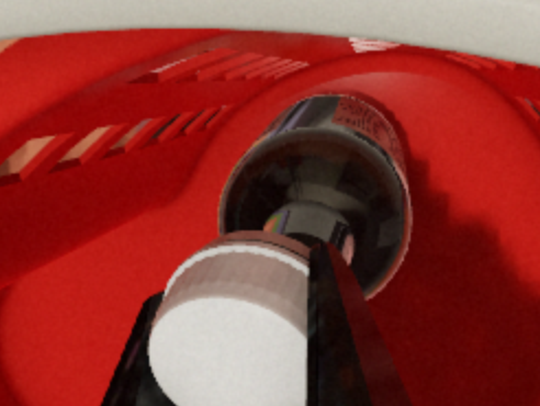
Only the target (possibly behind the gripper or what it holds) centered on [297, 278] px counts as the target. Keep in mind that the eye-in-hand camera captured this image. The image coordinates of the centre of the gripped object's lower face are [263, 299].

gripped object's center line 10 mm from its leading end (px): [244, 344]
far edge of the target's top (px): [283, 320]
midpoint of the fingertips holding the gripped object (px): [245, 272]
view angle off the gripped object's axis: 36 degrees
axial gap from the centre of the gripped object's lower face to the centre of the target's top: 0.0138 m
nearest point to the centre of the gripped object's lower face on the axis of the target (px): [286, 316]
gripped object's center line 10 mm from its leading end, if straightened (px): [250, 332]
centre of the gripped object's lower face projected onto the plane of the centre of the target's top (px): [277, 263]

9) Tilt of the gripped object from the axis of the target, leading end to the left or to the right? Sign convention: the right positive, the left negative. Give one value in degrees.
+1

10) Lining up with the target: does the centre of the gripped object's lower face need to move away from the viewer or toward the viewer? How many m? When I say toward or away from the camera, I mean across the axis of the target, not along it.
0.0012 m away

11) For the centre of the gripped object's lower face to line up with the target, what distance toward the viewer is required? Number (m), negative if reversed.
-0.0012

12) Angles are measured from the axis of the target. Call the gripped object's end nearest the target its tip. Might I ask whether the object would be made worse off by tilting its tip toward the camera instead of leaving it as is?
Yes

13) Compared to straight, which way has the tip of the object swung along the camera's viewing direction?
Toward the camera
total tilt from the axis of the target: 12 degrees
